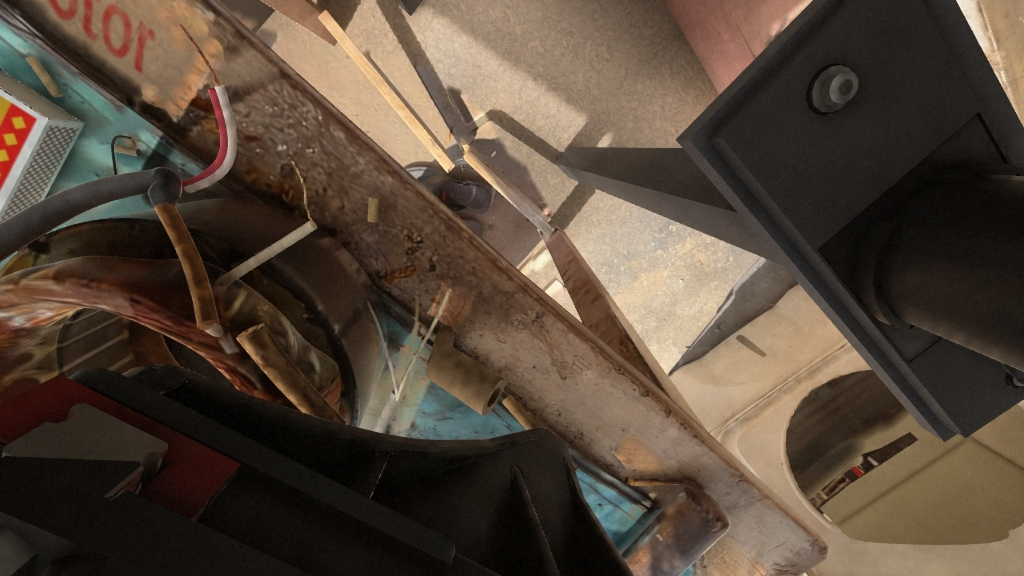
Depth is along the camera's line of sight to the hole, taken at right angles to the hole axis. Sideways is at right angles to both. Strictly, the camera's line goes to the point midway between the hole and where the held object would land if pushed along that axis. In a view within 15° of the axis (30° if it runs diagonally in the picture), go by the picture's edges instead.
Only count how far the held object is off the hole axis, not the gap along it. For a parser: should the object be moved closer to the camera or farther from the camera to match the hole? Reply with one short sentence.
It should be moved farther from the camera.
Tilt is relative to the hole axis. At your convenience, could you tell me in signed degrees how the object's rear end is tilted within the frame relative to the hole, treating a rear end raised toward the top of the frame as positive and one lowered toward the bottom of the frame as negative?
-15°
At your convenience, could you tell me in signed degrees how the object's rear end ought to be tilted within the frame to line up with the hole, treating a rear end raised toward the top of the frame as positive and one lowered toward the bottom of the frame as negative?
+15°
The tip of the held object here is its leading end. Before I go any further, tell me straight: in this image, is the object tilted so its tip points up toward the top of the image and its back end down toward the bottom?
Yes
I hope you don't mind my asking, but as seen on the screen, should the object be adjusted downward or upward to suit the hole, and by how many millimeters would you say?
Downward, 2 mm
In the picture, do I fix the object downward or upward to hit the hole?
Fix it downward in the picture.
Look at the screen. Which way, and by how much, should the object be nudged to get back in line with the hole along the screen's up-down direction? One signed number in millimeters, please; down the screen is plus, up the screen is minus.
+2 mm
